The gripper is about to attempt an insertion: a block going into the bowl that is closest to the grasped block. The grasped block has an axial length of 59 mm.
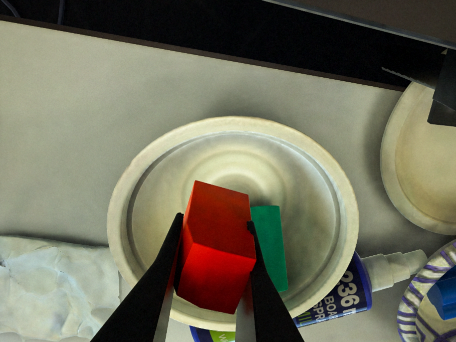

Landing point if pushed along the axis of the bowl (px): (215, 194)
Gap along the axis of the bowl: 19.7 mm
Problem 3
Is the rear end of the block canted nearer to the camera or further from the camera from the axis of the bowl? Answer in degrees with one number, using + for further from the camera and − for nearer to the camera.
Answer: -1
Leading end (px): (214, 210)
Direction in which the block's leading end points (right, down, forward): [-0.07, -0.43, 0.90]
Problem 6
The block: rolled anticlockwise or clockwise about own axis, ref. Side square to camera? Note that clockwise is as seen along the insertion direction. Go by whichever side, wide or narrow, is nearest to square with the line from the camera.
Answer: Clockwise
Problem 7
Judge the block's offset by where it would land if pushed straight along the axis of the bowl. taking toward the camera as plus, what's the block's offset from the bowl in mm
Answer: +31.4 mm
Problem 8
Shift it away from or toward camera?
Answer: Away
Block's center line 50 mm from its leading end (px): (211, 267)
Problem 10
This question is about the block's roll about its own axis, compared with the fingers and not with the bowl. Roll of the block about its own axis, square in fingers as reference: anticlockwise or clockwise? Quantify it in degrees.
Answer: Clockwise, 9°
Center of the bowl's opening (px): (235, 239)
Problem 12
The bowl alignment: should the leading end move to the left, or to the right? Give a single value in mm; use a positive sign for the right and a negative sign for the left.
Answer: 12.2
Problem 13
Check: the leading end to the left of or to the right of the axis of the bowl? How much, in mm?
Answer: Left, 12.2 mm
